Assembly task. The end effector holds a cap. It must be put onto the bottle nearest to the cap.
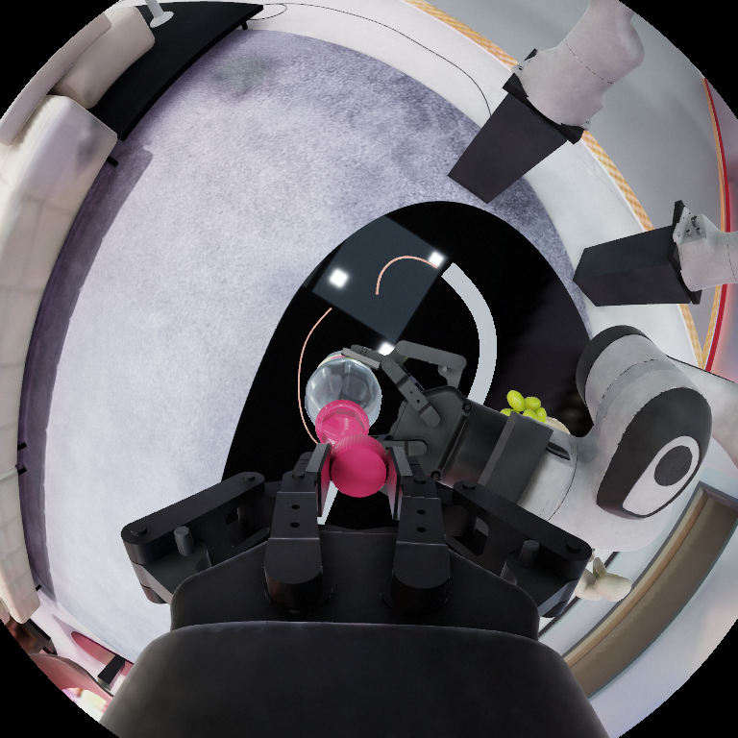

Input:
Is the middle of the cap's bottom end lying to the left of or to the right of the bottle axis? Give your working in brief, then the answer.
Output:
Leading end at x=359, y=460, bottle at x=342, y=435
Gap along the axis ≈ 3.9 mm
Pushed straight on, it lands at x=358, y=457
Its miss has a component of 15.2 px to the right
Scale that way ≈ 1.85 px/mm
Offset = 15.2 / 1.85 = 8.2 mm
Answer: Right
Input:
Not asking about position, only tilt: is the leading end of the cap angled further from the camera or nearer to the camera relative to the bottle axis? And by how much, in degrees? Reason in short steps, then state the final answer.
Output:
Leading end at x=359, y=460
10 mm back along its center line: x=358, y=468
If it were straight, that would be at x=360, y=468
The difference has a component of 0.4 px nearer to the camera
At about 1.75 px/mm, that's 0.4 / 1.75 = 0.2 mm
Its rear end leans asin(0.2 / 10) = 1° that way, so its leading end points further from the camera
Answer: Further, 1 degree
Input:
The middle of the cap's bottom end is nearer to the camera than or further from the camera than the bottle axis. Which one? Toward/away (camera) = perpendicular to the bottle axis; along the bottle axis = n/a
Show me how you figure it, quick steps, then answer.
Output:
Leading end at x=359, y=460, bottle at x=342, y=435
Gap along the axis ≈ 3.9 mm
Pushed straight on, it lands at x=358, y=457
Its miss has a component of 23.0 px further from the camera
Scale that way ≈ 1.7 px/mm
Offset = 23.0 / 1.7 = 13.5 mm
Answer: Further
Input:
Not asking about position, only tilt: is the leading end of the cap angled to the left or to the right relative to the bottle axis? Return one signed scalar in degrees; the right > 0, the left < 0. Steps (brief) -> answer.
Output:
Leading end at x=359, y=460
10 mm back along its center line: x=358, y=468
If it were straight, that would be at x=360, y=468
The difference has a component of 1.3 px to the left
At about 1.98 px/mm, that's 1.3 / 1.98 = 0.7 mm
Its rear end leans asin(0.7 / 10) = 4° that way, so its leading end points to the right
Answer: 4
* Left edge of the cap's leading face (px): x=331, y=461
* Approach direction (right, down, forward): [-0.08, -0.13, 0.99]
